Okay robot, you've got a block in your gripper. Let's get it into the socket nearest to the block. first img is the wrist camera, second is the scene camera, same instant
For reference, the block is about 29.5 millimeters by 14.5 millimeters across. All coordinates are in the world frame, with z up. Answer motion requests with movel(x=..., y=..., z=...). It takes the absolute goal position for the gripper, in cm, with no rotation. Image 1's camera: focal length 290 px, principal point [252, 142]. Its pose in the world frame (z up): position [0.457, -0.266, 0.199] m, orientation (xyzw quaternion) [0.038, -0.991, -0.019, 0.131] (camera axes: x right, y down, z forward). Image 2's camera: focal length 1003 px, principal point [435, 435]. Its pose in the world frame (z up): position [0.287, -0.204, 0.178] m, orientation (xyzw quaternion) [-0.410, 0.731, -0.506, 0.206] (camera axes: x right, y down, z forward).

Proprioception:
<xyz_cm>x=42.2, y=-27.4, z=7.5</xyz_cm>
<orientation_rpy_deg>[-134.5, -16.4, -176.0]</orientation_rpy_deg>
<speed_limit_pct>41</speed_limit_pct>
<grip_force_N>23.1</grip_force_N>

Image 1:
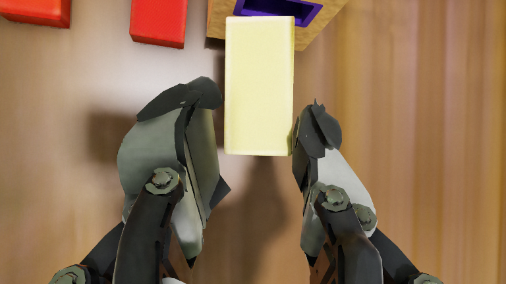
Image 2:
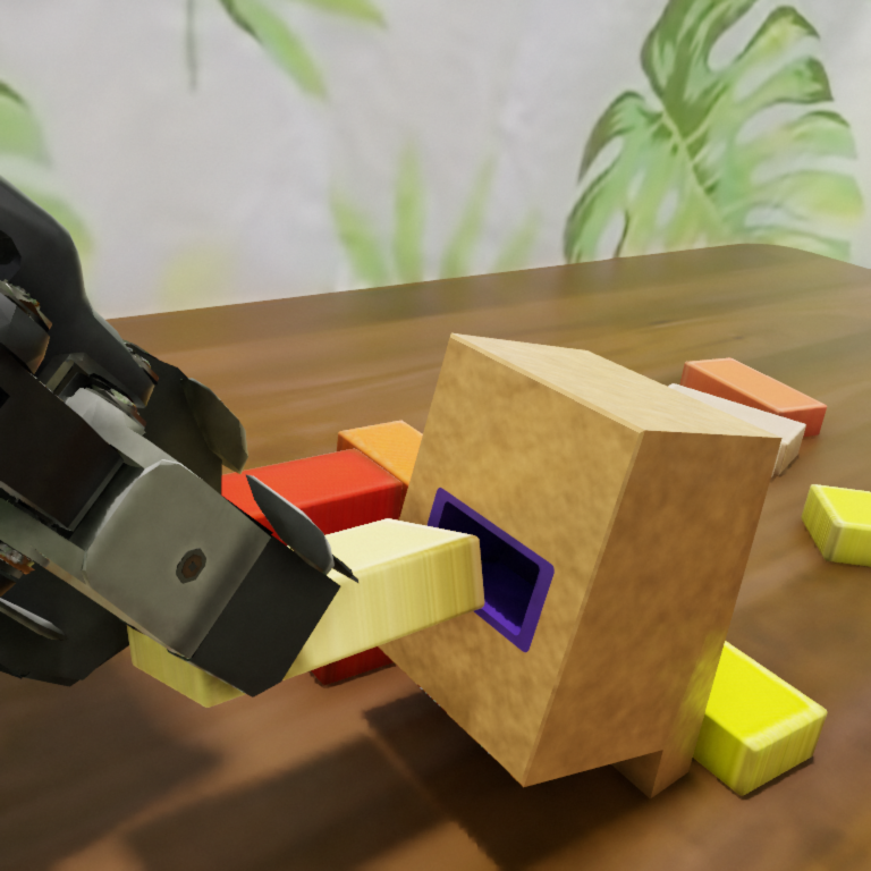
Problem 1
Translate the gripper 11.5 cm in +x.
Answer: movel(x=53.7, y=-27.4, z=7.5)
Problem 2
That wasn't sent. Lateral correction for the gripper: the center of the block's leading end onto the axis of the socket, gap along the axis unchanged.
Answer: movel(x=41.5, y=-27.4, z=7.7)
